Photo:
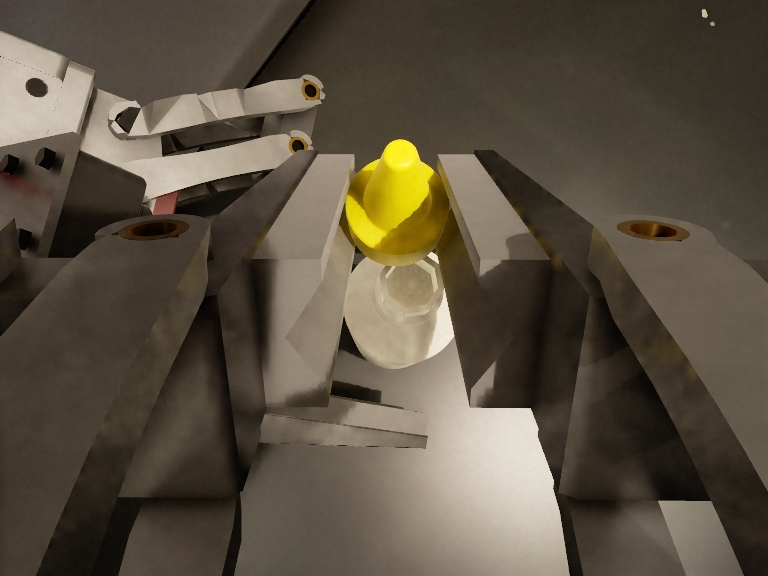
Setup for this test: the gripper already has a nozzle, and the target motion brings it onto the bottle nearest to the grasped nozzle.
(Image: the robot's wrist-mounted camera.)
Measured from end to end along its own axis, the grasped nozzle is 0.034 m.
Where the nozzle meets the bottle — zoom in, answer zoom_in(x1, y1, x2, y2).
zoom_in(290, 130, 530, 370)
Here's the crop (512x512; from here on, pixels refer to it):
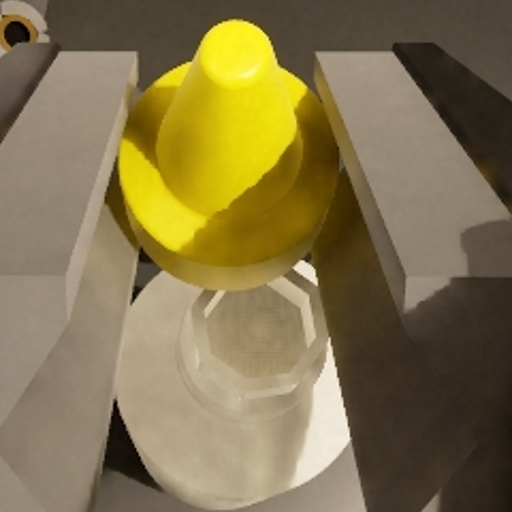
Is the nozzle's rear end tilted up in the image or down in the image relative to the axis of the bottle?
up
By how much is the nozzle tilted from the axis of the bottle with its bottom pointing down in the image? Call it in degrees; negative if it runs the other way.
1.9
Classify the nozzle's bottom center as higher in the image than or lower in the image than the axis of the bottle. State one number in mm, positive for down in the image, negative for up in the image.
-10.4
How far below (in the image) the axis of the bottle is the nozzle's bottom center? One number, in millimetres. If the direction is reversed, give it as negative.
-10.4
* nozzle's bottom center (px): (226, 194)
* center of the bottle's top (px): (259, 323)
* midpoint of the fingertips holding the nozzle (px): (225, 152)
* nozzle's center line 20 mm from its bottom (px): (231, 121)
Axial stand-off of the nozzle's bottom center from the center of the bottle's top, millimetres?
Can't tell exactly from nearly end-on: probably 5 to 19 mm. A look from the side would help.
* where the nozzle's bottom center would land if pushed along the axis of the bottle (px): (220, 230)
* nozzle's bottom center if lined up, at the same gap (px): (270, 298)
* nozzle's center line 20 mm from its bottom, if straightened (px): (237, 129)
